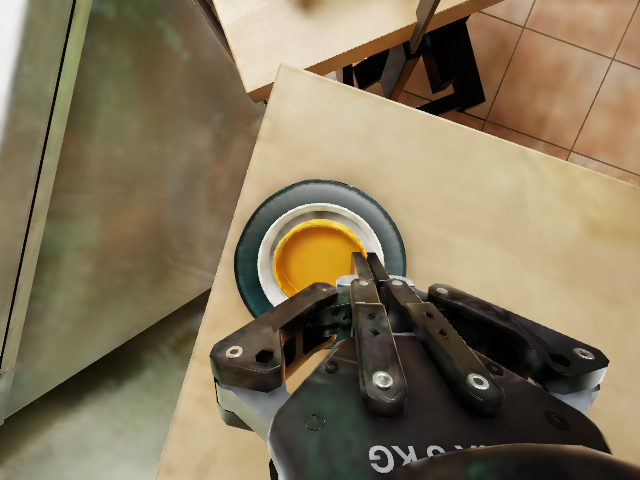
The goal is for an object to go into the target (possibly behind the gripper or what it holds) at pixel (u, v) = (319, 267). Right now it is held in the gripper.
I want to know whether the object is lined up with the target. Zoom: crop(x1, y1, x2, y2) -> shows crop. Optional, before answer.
crop(210, 120, 450, 360)
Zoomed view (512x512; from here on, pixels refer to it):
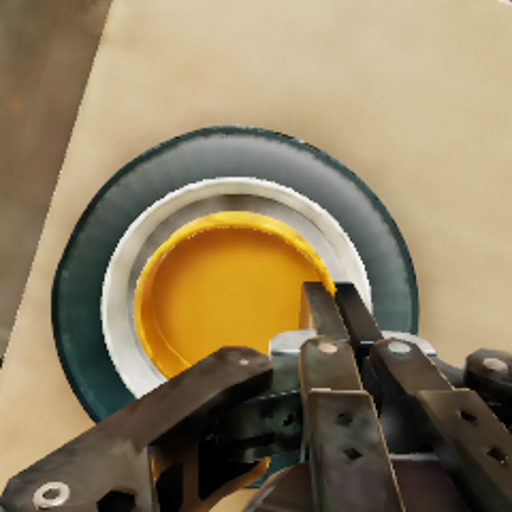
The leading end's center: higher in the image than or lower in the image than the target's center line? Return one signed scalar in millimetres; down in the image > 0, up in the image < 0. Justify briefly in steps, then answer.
Leading end at [238, 302], target at [233, 313]
Gap along the axis ≈ 23.0 mm
Pushed straight in, it lands at [240, 288]
Its miss has a component of 25.1 px up in the image
Scale that way ≈ 2.81 px/mm
Offset = 25.1 / 2.81 = 8.9 mm
Answer: -8.9
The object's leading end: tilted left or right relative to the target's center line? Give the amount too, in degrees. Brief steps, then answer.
Leading end at [238, 302]
10 mm back along its center line: [235, 316]
If it were straight, that would be at [236, 309]
The difference has a component of 1.1 px left
At about 3.44 px/mm, that's 1.1 / 3.44 = 0.3 mm
Its back end leans asin(0.3 / 10) = 2° that way, so its leading end points right
Answer: Right, 2°
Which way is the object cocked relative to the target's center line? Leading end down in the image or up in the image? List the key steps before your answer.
Leading end at [238, 302]
10 mm back along its center line: [235, 316]
If it were straight, that would be at [236, 309]
The difference has a component of 7.3 px down in the image
At about 3.37 px/mm, that's 7.3 / 3.37 = 2.2 mm
Its back end leans asin(2.2 / 10) = 13° that way, so its leading end points up in the image
Answer: Up
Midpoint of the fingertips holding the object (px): [324, 311]
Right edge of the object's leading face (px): [333, 304]
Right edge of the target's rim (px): [363, 315]
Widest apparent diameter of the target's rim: 256 px
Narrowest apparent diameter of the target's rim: 249 px
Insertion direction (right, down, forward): [0.05, -0.12, 0.99]
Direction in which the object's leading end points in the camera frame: [0.08, -0.33, 0.94]
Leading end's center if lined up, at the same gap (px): [230, 330]
